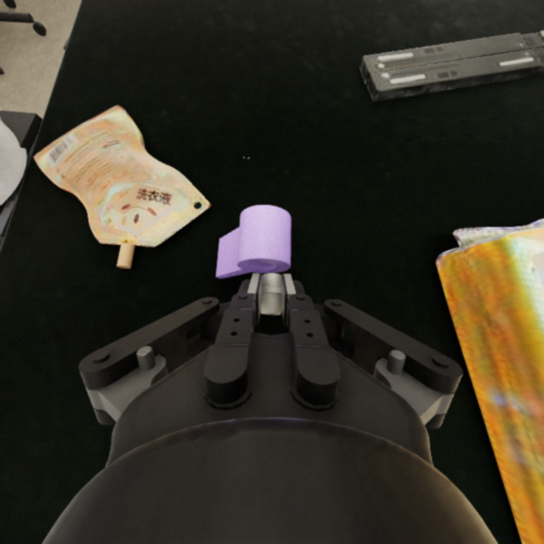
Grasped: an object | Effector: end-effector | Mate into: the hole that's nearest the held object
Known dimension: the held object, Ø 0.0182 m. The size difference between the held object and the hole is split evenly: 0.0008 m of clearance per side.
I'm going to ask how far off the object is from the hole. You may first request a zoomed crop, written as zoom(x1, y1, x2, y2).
zoom(210, 230, 310, 330)
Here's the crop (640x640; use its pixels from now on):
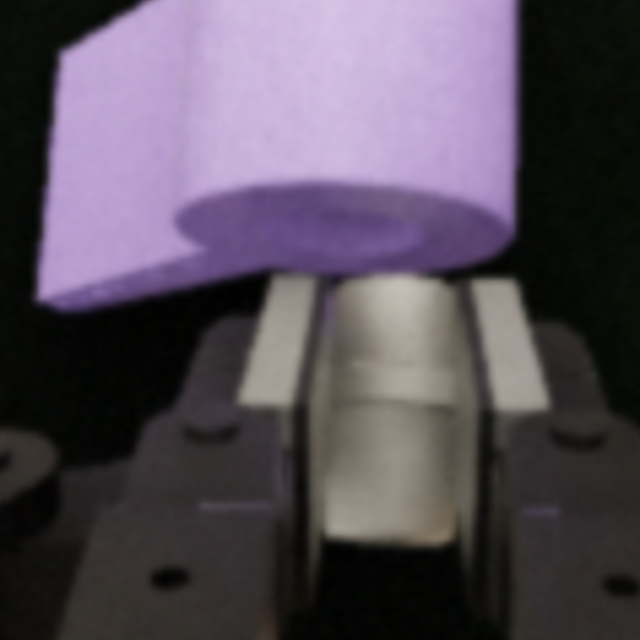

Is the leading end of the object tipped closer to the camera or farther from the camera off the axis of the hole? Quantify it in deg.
Farther, 1°

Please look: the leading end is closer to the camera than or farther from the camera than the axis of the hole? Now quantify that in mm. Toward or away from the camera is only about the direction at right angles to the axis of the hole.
Hard to tell from this view: probably between 2.0 mm closer and 9.0 mm farther. I'd look again from closer, or from another side.

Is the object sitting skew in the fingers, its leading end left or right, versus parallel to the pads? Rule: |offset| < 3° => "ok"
ok

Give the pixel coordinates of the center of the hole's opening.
[343, 234]

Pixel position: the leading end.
[397, 289]

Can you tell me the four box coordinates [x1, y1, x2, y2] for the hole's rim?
[262, 210, 424, 255]

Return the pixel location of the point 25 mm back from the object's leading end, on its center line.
[390, 497]

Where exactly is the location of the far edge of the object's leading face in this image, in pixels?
[395, 304]

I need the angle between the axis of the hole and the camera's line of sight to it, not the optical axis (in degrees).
74°

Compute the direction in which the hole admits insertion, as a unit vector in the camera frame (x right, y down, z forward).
[0.03, -0.97, 0.25]

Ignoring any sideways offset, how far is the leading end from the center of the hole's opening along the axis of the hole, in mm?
6.2 mm

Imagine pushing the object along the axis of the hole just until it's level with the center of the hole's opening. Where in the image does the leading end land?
[398, 239]
